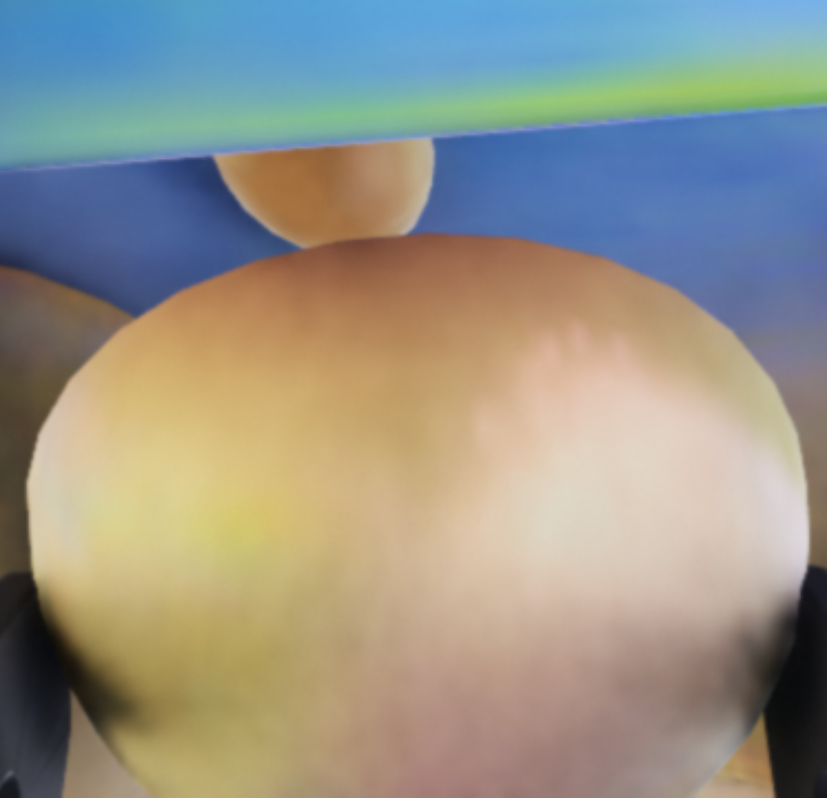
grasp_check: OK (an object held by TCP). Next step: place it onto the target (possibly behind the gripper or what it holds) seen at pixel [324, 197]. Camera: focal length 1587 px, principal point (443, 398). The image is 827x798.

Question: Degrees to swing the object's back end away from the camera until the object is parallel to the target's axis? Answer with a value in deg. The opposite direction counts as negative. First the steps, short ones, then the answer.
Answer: If it were straight, the object would be seen about 49° from end-on
It's seen about 50° from end-on
Its back end leans 50 - 49 = 1° further from the camera, so its leading end points nearer to the camera
=> -1
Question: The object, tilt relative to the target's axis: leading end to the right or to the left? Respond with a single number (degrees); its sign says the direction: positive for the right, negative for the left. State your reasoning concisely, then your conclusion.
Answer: Leading end at (423, 526)
20 mm back along its center line: (428, 766)
If it were straight, that would be at (454, 761)
The difference has a component of 26.4 px to the left
At about 15.63 px/mm, that's 26.4 / 15.63 = 1.7 mm
Its back end leans asin(1.7 / 20) = 5° that way, so its leading end points to the right
=> +5
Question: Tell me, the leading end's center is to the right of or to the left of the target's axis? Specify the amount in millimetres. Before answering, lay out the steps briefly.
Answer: Leading end at (423, 526), target at (324, 197)
Gap along the axis ≈ 30.2 mm
Pushed straight on, it lands at (389, 263)
Its miss has a component of 56.9 px to the right
Scale that way ≈ 11.82 px/mm
Offset = 56.9 / 11.82 = 4.8 mm
=> 4.8 mm right
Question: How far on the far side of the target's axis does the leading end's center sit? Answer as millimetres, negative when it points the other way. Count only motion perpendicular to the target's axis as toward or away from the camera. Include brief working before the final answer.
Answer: Leading end at (423, 526), target at (324, 197)
Gap along the axis ≈ 30.2 mm
Pushed straight on, it lands at (389, 263)
Its miss has a component of 73.1 px further from the camera
Scale that way ≈ 9.34 px/mm
Offset = 73.1 / 9.34 = 7.8 mm
=> +7.8
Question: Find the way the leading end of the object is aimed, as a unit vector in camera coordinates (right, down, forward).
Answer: [-0.02, -0.71, 0.70]
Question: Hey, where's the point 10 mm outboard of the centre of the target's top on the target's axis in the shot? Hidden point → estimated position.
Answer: (331, 274)
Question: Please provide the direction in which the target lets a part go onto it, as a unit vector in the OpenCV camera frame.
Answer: [-0.11, -0.69, 0.71]
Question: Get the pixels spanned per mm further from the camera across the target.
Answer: 9.7
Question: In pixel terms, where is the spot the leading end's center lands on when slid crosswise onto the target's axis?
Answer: (347, 460)
